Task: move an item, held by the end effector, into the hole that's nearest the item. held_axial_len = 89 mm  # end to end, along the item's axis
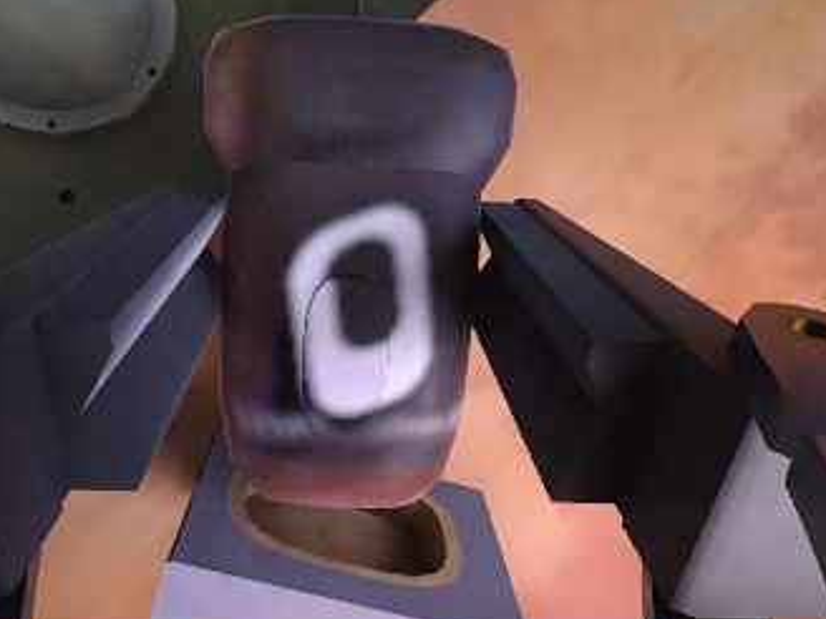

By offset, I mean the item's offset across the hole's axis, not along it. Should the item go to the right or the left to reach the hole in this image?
The right
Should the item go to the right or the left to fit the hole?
It should go to the right.
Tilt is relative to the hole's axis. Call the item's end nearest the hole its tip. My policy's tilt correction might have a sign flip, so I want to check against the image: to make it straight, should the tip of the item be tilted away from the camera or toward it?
The tip should be tilted away from the camera.
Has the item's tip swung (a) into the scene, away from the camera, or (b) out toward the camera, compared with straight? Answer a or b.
b
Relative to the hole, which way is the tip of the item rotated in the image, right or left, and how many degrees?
Right, 18 degrees
